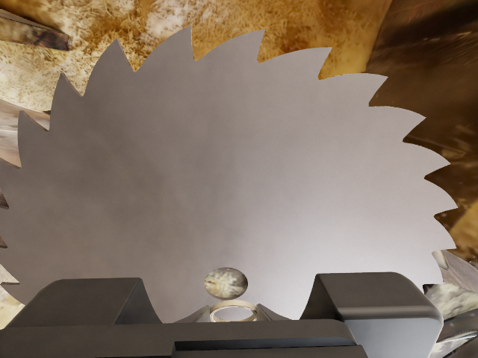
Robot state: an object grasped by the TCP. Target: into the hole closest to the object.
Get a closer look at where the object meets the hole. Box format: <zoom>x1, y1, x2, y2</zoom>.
<zoom>180, 238, 300, 358</zoom>
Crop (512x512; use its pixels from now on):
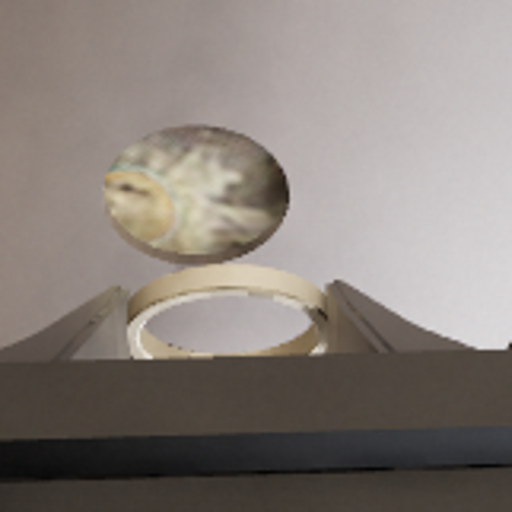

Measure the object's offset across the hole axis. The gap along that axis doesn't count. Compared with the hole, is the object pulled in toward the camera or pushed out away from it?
Pushed out

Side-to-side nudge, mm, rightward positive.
-5 mm

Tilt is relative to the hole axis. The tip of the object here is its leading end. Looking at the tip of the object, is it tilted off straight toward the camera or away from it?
Toward

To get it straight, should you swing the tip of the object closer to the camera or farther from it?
farther

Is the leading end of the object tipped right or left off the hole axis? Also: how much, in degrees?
1° left
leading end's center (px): [227, 314]
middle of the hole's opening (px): [196, 197]
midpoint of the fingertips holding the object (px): [223, 309]
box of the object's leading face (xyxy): [124, 263, 331, 359]
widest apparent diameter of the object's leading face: 207 px
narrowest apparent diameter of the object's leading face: 96 px
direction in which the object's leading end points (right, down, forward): [-0.03, -0.60, 0.80]
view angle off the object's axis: 66°

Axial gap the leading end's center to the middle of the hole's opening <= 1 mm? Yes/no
no
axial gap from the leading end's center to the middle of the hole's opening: 19 mm
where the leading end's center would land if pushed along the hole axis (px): [228, 209]
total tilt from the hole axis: 14°
